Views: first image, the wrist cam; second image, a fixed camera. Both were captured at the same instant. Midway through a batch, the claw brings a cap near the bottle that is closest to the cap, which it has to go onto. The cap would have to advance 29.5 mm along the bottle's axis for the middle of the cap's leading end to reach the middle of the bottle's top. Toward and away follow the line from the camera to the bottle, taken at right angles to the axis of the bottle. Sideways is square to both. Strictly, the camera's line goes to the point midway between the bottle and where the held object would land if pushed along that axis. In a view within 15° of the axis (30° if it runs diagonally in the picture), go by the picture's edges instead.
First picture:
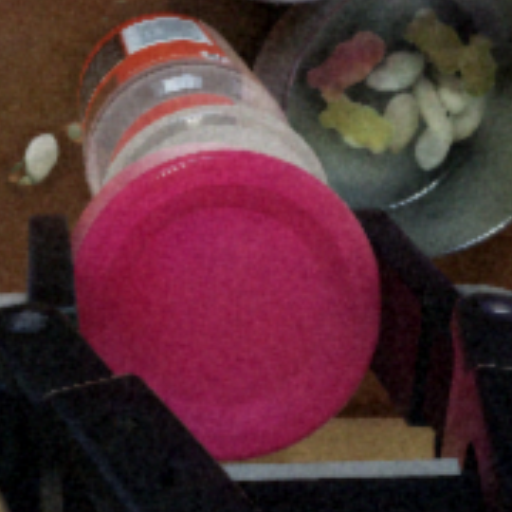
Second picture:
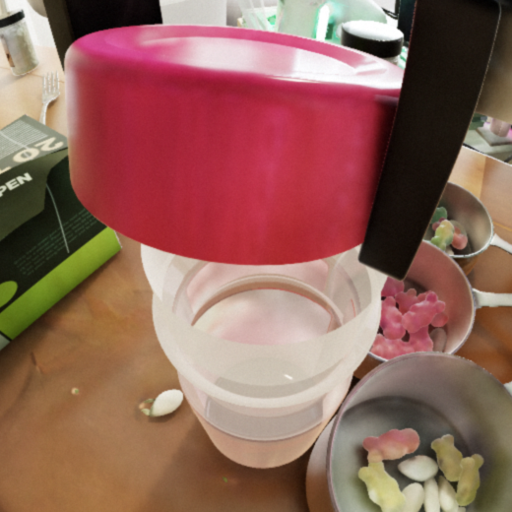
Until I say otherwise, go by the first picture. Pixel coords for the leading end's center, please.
[205, 285]
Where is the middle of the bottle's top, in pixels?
[216, 225]
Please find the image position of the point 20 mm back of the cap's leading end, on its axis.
[227, 309]
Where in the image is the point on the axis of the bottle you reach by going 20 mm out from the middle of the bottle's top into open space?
[233, 266]
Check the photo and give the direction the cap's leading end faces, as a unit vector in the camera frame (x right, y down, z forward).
[-0.02, -0.05, 1.00]
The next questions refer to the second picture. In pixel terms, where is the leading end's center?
[233, 162]
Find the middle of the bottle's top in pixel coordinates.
[266, 284]
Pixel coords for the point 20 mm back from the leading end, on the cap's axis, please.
[246, 41]
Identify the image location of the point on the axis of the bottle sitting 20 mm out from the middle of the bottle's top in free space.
[267, 220]
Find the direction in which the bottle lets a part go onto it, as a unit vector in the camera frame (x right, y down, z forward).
[0.09, 0.70, 0.70]
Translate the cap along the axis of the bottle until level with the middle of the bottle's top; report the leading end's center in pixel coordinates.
[242, 267]
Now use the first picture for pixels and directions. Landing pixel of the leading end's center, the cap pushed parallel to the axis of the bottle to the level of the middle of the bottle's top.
[183, 221]
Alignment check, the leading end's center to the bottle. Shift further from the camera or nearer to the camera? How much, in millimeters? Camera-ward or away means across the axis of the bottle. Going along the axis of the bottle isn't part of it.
further, 3.5 mm
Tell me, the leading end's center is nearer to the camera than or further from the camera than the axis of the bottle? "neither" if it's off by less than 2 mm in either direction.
nearer
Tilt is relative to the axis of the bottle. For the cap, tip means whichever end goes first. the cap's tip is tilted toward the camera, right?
no
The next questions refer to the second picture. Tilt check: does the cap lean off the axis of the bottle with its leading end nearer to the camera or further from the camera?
nearer
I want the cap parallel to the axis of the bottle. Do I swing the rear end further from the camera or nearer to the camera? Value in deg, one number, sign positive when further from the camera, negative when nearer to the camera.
-13.3
